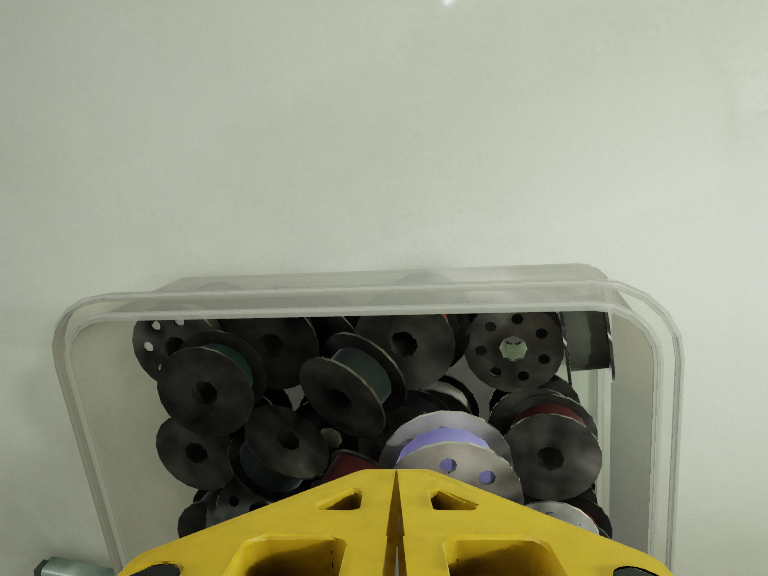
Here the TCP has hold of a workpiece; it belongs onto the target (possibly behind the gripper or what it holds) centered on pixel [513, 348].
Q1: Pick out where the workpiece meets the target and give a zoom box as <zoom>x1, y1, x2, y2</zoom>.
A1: <zoom>300, 250, 610, 560</zoom>
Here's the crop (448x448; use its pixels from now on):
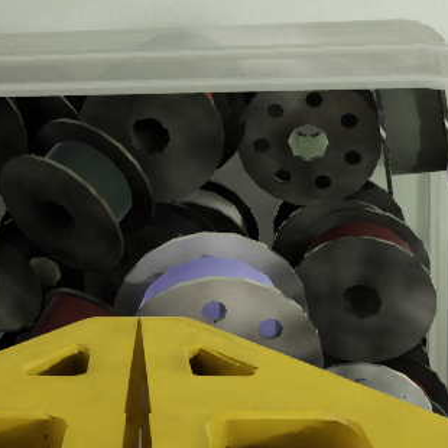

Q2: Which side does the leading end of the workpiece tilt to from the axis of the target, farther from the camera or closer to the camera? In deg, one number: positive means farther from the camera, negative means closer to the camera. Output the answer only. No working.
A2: 1

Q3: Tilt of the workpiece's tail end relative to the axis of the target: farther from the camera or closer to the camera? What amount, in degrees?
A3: Closer, 1°

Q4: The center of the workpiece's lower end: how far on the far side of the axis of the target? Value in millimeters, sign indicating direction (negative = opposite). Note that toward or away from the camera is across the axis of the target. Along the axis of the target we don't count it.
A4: 1.4

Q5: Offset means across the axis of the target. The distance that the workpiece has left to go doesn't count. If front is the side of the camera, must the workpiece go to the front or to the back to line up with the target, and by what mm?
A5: To the front, 1.4 mm.

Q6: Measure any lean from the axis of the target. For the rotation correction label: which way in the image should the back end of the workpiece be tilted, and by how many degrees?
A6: Left, 11°

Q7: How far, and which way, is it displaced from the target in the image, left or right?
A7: 9.8 mm left

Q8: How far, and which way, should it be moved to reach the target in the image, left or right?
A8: 9.8 mm right

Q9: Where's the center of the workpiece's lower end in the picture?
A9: (210, 316)

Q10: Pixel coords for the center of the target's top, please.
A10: (308, 142)

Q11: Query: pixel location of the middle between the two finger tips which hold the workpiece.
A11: (140, 361)

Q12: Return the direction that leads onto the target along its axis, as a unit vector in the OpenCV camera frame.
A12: [0.19, -0.34, 0.92]

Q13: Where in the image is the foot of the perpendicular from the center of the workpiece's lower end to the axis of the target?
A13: (303, 318)

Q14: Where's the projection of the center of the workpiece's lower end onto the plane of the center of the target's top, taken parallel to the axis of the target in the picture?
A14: (240, 143)
